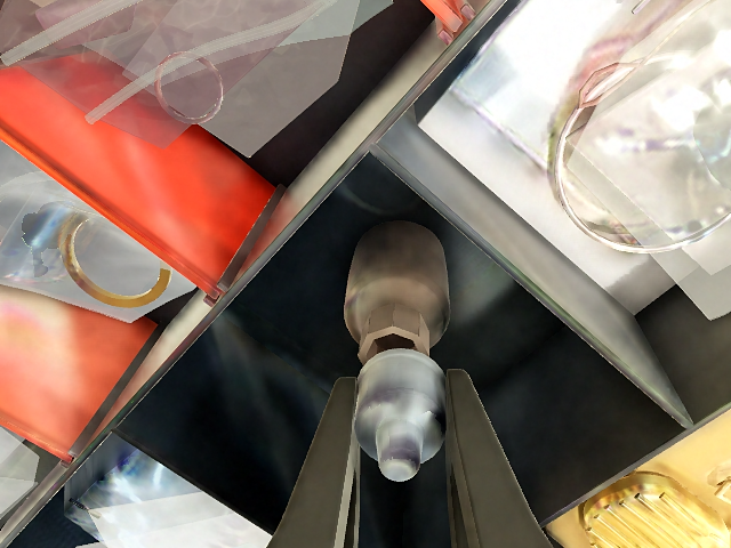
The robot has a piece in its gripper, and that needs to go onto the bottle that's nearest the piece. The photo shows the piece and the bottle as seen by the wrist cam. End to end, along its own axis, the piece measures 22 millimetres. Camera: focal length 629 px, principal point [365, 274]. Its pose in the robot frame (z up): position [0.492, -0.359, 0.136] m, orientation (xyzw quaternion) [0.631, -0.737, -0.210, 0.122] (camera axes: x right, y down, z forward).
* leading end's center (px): [402, 387]
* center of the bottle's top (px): [393, 356]
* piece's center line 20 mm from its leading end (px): [400, 460]
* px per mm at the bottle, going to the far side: 4.6
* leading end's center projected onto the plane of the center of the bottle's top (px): [402, 383]
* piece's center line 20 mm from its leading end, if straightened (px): [398, 467]

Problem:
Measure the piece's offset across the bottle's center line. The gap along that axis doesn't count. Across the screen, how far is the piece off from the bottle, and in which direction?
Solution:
2.1 mm to the right

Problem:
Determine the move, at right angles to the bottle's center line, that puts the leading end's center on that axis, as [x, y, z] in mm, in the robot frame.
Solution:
[6.2, 0.8, 0.0]

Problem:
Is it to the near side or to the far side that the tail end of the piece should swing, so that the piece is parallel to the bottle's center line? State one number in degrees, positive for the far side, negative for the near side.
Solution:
4

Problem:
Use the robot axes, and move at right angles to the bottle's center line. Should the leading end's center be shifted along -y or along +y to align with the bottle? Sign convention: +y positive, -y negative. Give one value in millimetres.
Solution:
0.8

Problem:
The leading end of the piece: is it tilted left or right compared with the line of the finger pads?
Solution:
right

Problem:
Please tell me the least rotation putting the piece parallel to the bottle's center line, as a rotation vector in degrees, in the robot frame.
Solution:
[-1, -4, 0]

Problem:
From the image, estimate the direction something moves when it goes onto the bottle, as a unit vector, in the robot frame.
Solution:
[0.00, 0.00, -1.00]

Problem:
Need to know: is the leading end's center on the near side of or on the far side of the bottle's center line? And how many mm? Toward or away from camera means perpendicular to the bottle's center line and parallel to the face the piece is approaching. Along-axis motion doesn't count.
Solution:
far side, 5.9 mm
